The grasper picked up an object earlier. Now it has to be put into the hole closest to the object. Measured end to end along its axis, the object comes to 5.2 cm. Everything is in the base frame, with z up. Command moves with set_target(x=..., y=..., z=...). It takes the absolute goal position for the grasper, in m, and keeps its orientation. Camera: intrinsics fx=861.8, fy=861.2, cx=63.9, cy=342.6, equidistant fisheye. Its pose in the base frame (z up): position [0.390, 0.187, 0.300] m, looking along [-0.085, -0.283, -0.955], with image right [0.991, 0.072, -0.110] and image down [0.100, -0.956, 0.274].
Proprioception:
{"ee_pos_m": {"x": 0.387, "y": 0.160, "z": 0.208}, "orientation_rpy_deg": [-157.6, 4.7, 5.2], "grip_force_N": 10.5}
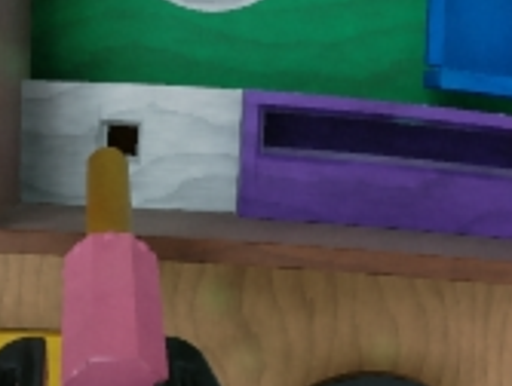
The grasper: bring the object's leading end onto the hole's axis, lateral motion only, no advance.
set_target(x=0.387, y=0.160, z=0.208)
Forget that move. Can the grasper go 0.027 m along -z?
set_target(x=0.387, y=0.160, z=0.181)
